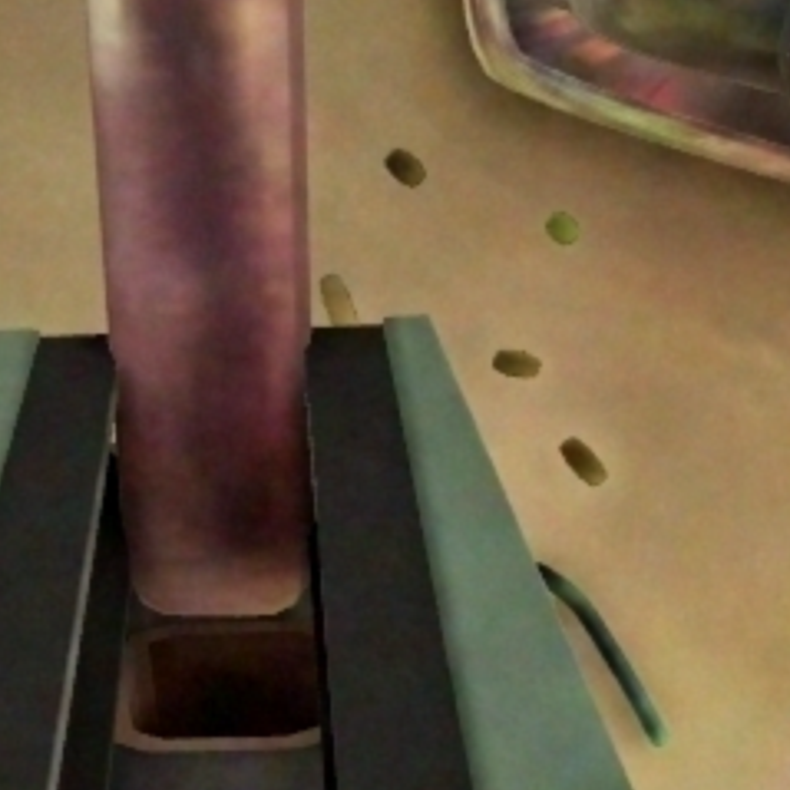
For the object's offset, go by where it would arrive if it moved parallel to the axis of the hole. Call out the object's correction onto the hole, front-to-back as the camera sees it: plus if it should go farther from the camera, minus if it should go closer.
-2 mm
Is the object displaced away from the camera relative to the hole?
Yes
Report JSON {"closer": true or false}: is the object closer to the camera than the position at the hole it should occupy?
{"closer": false}
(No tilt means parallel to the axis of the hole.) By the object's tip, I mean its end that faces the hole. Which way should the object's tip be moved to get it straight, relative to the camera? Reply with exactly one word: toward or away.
away
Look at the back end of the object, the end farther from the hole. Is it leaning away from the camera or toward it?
Away
